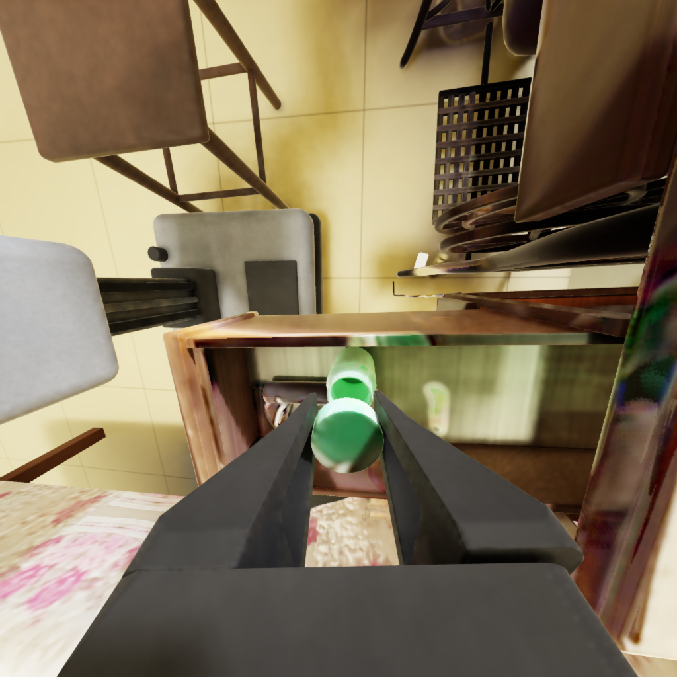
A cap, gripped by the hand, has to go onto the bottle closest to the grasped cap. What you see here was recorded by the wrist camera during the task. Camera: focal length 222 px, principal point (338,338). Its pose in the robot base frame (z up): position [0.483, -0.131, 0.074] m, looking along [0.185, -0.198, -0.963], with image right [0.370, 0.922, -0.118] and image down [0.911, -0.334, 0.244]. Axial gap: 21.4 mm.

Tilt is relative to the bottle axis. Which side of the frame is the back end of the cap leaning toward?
Right

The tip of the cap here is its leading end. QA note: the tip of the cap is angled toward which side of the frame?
Left

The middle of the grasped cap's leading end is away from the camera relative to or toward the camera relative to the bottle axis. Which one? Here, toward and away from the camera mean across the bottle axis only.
away

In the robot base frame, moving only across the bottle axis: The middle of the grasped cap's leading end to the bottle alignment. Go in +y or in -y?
+y

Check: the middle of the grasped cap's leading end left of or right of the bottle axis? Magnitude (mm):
right, 0.6 mm

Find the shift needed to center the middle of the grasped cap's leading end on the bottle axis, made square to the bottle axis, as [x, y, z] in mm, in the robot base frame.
[-3.1, 1.0, 0.0]

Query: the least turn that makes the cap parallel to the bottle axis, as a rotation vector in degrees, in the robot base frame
[7, -2, 0]
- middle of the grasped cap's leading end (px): (346,426)
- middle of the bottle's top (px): (349,396)
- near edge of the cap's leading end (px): (350,397)
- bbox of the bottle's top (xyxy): [326, 375, 372, 416]
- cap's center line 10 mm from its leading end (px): (347,442)
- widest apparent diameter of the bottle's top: 47 px
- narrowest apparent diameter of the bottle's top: 42 px
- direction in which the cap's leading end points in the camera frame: [0.00, -0.23, 0.97]
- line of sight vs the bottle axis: 29°
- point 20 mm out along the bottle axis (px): (346,418)
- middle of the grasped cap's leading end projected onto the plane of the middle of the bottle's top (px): (349,402)
